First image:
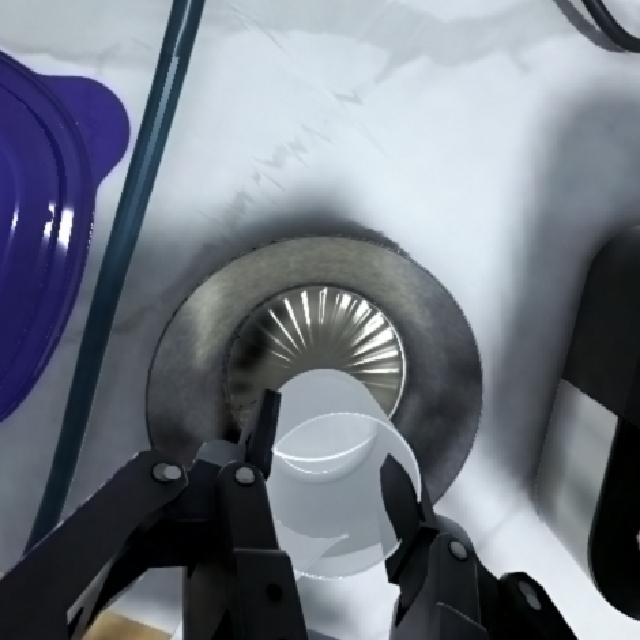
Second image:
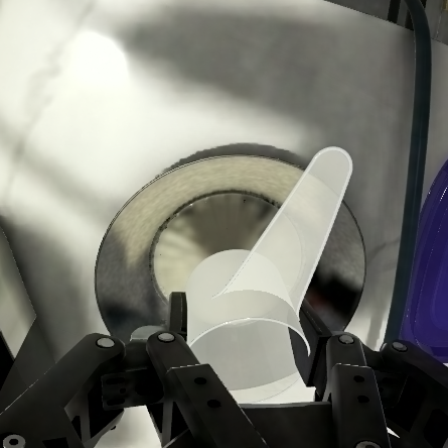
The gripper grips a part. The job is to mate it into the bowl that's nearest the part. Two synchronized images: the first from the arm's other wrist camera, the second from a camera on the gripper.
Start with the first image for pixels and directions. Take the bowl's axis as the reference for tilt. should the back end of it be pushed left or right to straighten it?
left

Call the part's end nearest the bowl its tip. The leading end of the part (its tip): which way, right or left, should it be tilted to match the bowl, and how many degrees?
Right, 2°

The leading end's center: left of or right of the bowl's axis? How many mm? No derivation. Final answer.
Left, 1.6 mm

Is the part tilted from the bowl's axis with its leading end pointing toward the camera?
No

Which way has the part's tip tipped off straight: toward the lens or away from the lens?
Away from the lens, by 4°.

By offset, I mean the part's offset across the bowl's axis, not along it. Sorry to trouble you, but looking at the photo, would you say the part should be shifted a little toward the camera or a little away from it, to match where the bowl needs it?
toward

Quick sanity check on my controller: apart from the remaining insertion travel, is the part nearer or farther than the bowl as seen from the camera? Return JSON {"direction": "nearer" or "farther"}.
{"direction": "farther"}
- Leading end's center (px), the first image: (321, 423)
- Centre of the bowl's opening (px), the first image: (321, 402)
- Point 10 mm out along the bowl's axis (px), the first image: (324, 415)
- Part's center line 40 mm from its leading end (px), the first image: (335, 480)
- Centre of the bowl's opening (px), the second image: (234, 293)
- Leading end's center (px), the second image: (233, 287)
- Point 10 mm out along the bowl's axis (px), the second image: (237, 305)
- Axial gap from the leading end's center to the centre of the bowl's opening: 4.5 mm
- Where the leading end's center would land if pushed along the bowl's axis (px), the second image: (232, 282)
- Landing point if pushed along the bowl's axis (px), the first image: (320, 417)

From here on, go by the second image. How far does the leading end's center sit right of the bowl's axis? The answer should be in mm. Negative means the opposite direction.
-0.1
